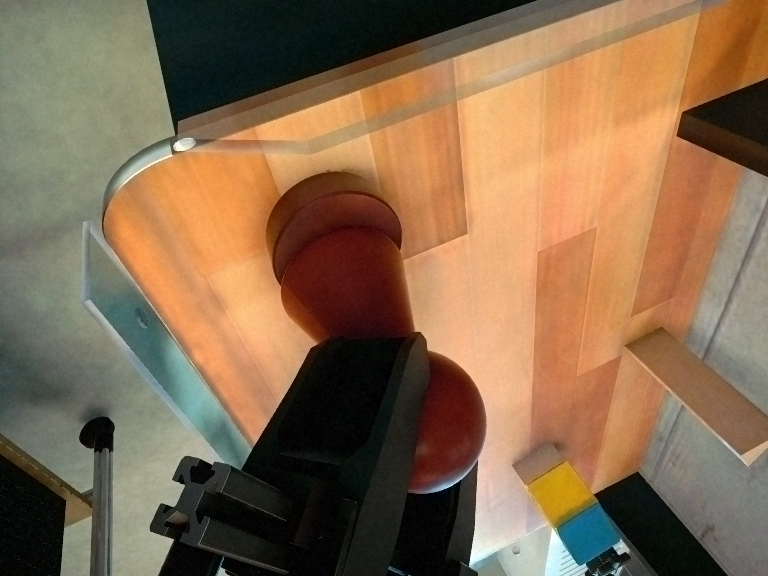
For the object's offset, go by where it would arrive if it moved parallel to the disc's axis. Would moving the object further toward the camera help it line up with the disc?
Yes

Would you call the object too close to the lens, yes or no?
No
